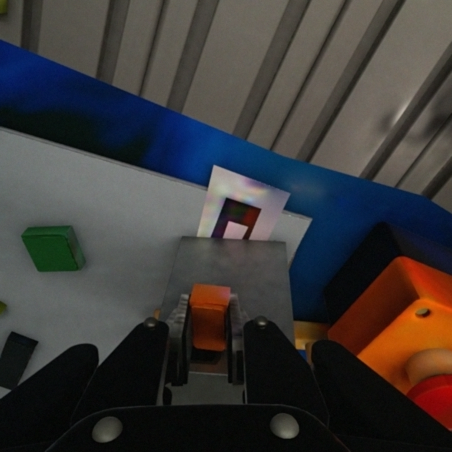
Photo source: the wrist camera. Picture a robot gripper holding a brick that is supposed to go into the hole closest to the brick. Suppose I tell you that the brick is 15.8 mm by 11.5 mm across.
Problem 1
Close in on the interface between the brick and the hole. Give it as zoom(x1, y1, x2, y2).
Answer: zoom(140, 240, 290, 390)
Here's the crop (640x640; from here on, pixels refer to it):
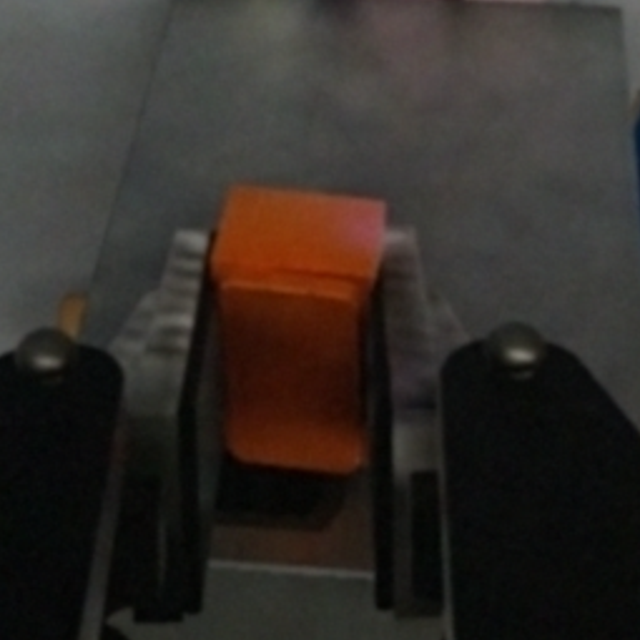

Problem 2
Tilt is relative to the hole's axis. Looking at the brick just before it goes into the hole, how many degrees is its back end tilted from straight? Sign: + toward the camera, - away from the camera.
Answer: +4°

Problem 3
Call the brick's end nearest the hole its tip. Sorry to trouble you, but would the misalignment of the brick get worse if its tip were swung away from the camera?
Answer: Yes

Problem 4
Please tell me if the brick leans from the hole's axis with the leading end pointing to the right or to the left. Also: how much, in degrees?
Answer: 1 deg right

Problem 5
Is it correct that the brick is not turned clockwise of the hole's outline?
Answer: No

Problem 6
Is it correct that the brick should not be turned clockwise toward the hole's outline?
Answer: Yes

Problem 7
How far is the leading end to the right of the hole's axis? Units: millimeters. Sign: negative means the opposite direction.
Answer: 7
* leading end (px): [303, 428]
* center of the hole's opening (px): [235, 446]
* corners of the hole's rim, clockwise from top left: [155, 380], [336, 392], [321, 517], [127, 503]
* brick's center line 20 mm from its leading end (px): [299, 313]
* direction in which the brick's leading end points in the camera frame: [-0.01, 0.78, 0.62]
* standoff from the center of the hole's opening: 3 mm
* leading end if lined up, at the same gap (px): [234, 429]
